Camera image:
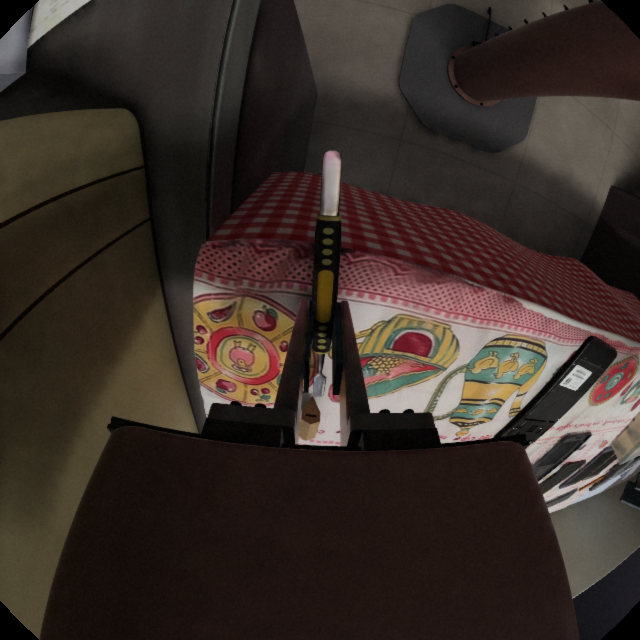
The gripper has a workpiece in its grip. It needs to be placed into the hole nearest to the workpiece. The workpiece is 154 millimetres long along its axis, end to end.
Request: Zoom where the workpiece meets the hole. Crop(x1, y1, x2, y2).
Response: crop(260, 340, 360, 440)
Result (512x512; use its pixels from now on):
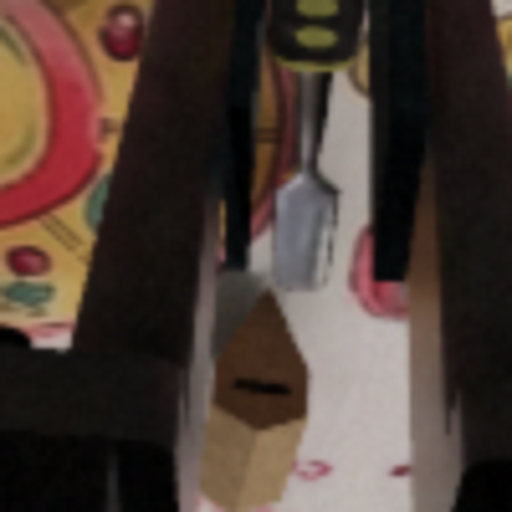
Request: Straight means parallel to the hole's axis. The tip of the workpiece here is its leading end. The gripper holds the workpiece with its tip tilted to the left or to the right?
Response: The tip is tilted to the right.
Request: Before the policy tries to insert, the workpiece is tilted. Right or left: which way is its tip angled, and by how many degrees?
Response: Right, 7 degrees
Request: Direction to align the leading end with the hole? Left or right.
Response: left
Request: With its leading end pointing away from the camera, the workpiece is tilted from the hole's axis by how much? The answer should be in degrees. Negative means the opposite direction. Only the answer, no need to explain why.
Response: 6
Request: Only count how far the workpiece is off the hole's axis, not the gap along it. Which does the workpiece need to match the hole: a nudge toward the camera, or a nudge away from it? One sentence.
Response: It needs a nudge toward the camera.
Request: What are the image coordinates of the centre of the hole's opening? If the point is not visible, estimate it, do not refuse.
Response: (261, 387)
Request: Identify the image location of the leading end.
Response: (300, 290)
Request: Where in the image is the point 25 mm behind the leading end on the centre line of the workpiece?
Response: (307, 174)
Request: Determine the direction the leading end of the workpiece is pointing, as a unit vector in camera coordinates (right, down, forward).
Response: [-0.04, 0.76, 0.64]
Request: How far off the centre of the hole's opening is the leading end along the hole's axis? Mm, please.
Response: 12.6 mm
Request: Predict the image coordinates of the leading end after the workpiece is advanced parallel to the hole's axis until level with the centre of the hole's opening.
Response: (285, 345)
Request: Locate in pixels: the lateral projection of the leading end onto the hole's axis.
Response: (276, 333)
